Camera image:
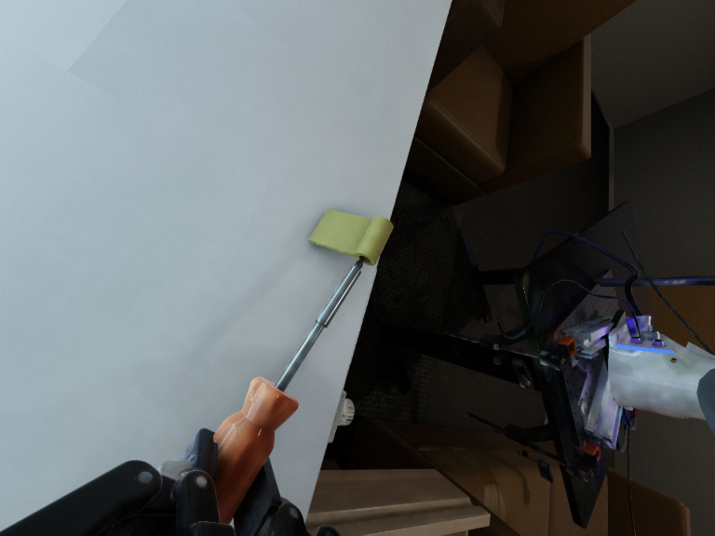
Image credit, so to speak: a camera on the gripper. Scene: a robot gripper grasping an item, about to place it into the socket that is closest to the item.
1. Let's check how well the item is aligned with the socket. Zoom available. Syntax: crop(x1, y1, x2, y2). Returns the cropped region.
crop(310, 220, 410, 320)
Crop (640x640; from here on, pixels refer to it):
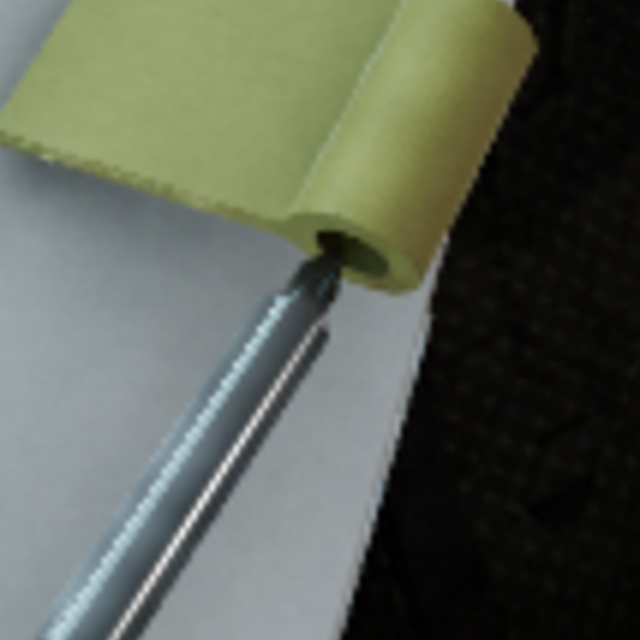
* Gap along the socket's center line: 0.2 mm
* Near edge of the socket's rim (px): (360, 239)

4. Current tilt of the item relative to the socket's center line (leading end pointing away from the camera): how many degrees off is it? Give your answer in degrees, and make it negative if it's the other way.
7

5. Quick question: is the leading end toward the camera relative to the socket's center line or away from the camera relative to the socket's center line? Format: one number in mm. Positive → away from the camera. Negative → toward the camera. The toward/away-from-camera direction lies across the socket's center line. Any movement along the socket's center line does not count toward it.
-0.3
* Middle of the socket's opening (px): (352, 253)

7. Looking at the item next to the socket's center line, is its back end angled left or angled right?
Left

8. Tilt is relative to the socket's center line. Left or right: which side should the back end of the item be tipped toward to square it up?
Right
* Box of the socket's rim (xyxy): [315, 229, 390, 276]
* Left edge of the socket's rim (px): (315, 234)
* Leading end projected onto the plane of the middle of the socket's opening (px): (341, 246)
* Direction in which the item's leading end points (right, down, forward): [0.48, -0.75, 0.45]
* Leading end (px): (340, 248)
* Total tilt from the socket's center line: 8°
